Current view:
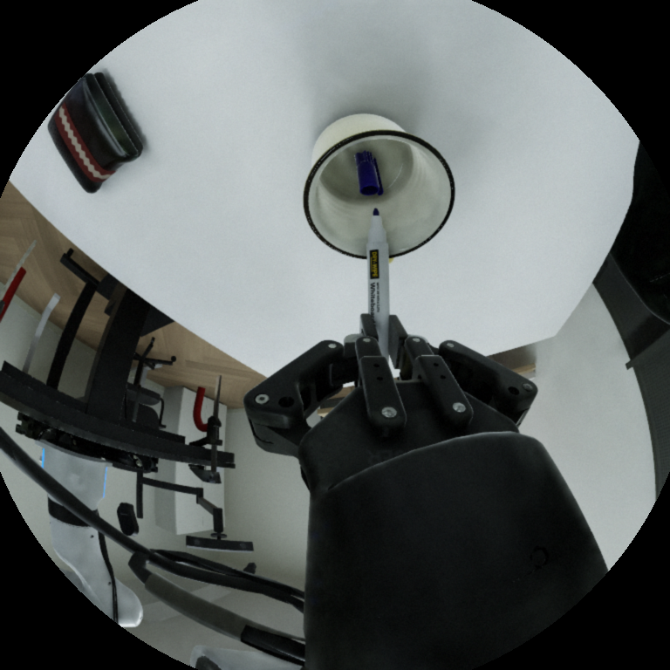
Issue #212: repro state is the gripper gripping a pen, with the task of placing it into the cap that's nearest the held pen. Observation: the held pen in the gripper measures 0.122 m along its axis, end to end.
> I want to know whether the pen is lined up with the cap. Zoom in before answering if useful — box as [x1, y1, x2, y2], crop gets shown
[340, 140, 440, 240]
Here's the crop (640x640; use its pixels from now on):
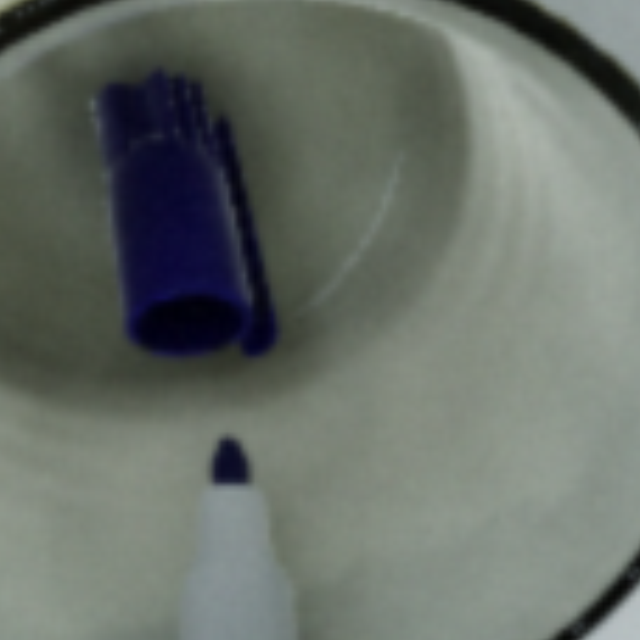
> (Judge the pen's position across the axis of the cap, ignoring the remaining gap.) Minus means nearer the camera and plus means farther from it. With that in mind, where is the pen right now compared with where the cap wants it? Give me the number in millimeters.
-5 mm
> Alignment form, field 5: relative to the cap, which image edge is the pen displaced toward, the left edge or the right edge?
Right edge
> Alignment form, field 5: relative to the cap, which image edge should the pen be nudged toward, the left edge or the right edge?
Left edge
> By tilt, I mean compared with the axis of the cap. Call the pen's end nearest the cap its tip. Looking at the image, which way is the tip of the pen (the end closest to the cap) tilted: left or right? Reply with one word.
right
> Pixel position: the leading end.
(228, 436)
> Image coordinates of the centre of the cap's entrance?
(189, 324)
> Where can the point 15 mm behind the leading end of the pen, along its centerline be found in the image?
(234, 556)
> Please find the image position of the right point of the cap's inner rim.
(244, 317)
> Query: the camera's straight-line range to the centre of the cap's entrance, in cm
20.3 cm
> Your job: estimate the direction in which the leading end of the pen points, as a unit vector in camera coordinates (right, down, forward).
[-0.01, -1.00, -0.08]
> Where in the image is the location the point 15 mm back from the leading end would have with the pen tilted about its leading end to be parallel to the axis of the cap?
(246, 551)
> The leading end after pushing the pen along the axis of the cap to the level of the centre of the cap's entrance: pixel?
(205, 301)
